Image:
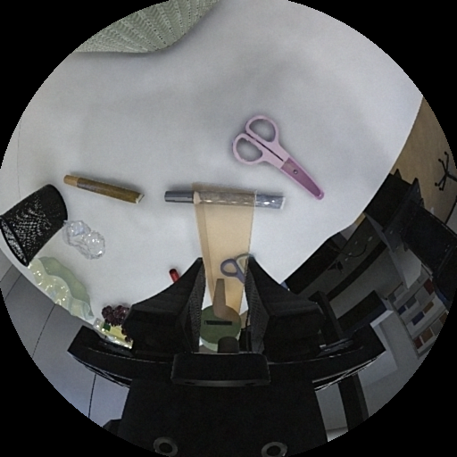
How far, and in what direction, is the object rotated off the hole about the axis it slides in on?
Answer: 18 degrees clockwise

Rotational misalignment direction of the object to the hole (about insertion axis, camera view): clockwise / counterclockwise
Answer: clockwise

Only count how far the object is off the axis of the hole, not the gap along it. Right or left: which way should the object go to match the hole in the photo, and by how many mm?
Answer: Left, 10 mm

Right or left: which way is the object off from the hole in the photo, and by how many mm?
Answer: Right, 10 mm

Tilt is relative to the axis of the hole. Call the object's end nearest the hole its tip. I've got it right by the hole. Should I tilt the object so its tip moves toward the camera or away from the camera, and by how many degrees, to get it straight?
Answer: Tip toward the camera, 7°

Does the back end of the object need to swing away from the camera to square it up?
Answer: Yes

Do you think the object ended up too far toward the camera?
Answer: Yes

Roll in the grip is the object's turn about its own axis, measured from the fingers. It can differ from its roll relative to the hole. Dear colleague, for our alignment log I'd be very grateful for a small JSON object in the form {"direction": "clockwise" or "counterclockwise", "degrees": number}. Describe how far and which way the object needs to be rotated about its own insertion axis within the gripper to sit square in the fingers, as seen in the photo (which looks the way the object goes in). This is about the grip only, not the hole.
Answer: {"direction": "counterclockwise", "degrees": 19}

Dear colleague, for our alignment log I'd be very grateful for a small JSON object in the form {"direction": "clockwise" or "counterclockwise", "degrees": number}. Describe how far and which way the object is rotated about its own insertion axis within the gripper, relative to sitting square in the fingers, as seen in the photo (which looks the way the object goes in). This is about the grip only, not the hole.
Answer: {"direction": "clockwise", "degrees": 19}
